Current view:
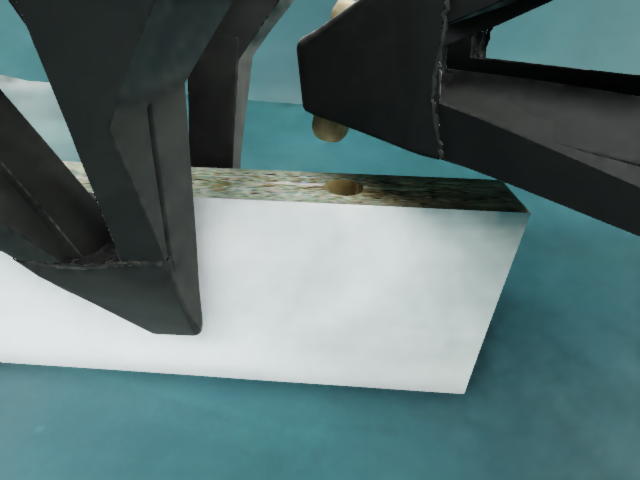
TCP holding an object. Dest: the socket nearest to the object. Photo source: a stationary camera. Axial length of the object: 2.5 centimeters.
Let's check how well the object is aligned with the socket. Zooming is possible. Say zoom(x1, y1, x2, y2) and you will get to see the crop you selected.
zoom(290, 90, 400, 200)
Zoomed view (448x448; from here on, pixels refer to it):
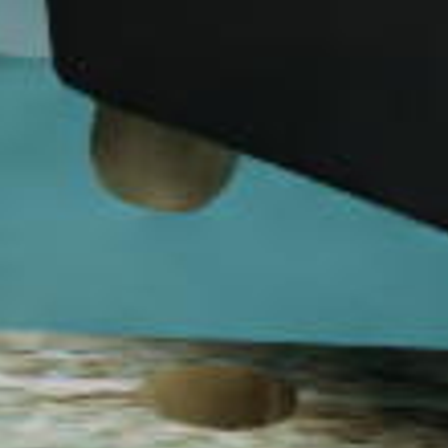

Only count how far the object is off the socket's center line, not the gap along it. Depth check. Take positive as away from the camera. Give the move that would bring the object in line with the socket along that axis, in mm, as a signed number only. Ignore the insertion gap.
-7.3

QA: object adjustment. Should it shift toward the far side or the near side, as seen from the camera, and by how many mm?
Near side, 7.3 mm

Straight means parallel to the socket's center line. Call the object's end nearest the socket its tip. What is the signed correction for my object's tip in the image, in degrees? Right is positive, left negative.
10°

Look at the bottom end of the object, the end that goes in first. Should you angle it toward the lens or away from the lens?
toward

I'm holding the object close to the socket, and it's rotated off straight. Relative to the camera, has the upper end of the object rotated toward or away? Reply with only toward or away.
toward
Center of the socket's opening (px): [217, 395]
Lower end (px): [155, 190]
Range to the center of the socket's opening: 7.8 cm
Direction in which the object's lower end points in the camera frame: [-0.18, 0.77, 0.61]
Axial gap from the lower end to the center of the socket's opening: 0.0082 m
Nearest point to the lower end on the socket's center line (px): [227, 238]
